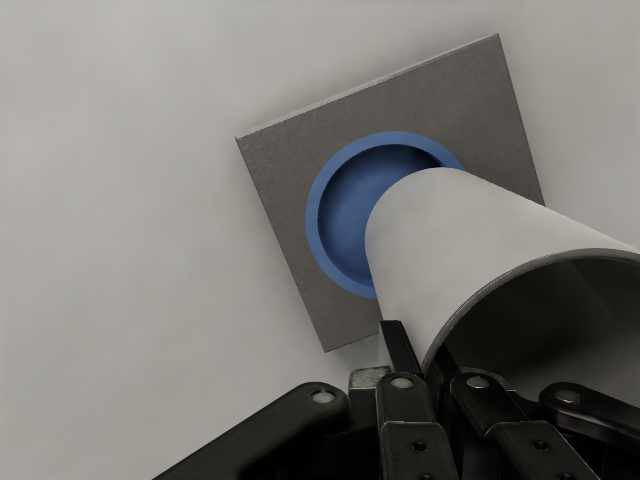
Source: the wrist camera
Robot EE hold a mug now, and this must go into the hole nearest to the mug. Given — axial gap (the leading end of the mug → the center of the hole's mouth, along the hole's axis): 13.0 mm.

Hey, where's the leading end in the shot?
[434, 236]
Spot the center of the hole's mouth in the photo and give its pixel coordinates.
[391, 219]
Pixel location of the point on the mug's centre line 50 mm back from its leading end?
[468, 278]
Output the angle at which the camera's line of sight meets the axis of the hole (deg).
17°
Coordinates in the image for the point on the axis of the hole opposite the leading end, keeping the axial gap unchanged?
[396, 224]
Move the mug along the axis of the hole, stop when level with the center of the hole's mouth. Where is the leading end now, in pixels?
[427, 230]
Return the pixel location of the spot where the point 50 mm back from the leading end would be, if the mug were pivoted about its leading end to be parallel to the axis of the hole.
[467, 267]
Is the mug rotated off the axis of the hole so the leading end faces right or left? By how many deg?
left, 1°
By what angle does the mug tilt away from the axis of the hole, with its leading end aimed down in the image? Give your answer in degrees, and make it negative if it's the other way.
-5
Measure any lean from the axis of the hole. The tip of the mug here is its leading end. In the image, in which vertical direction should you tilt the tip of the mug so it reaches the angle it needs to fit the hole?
Down
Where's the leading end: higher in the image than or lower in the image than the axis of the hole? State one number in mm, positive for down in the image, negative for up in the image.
6
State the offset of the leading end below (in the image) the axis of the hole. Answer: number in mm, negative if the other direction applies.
6
